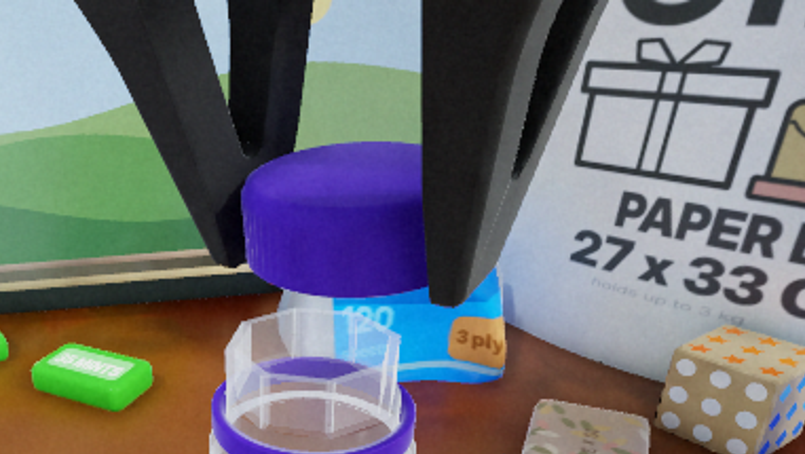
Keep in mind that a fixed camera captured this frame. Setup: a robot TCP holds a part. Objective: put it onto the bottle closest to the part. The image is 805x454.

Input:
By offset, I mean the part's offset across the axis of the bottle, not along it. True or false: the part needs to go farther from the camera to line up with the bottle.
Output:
False
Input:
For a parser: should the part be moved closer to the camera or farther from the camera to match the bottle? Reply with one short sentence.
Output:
It should be moved closer to the camera.
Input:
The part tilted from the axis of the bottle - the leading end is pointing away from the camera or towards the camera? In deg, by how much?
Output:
4 deg away
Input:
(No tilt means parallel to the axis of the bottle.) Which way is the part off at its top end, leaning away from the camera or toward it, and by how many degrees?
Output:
Toward the camera, 4°
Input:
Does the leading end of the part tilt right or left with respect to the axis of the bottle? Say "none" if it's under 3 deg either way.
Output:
none
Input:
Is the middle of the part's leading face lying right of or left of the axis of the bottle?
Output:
right
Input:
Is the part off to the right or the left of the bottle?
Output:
It's off to the right.
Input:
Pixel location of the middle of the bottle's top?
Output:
[312, 341]
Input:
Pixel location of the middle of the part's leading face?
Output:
[353, 251]
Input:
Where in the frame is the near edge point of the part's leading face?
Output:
[353, 299]
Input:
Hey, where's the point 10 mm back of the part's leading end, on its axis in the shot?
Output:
[354, 181]
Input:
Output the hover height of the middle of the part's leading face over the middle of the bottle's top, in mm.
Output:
11
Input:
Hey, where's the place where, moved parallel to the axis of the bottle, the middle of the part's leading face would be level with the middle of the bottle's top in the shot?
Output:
[348, 323]
